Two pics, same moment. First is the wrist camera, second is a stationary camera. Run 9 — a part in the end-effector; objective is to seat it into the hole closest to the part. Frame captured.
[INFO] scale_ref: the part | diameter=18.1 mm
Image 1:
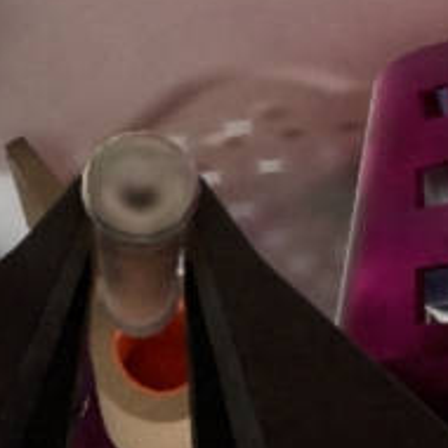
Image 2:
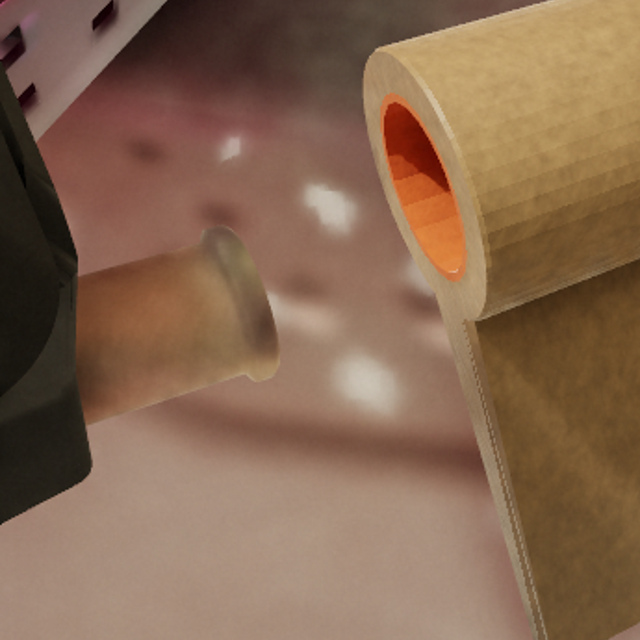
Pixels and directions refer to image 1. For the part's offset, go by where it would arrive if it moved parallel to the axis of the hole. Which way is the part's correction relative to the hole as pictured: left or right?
Right
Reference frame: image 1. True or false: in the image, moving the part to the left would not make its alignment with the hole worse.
False
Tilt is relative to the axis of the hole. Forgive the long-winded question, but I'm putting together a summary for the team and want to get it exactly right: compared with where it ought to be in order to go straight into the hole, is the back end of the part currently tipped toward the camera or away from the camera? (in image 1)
Toward
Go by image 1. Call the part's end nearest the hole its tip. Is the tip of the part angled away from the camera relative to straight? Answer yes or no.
yes
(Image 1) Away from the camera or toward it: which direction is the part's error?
Away from the camera.
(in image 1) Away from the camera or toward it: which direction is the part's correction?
Toward the camera.
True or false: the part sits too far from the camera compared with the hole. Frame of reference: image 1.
True
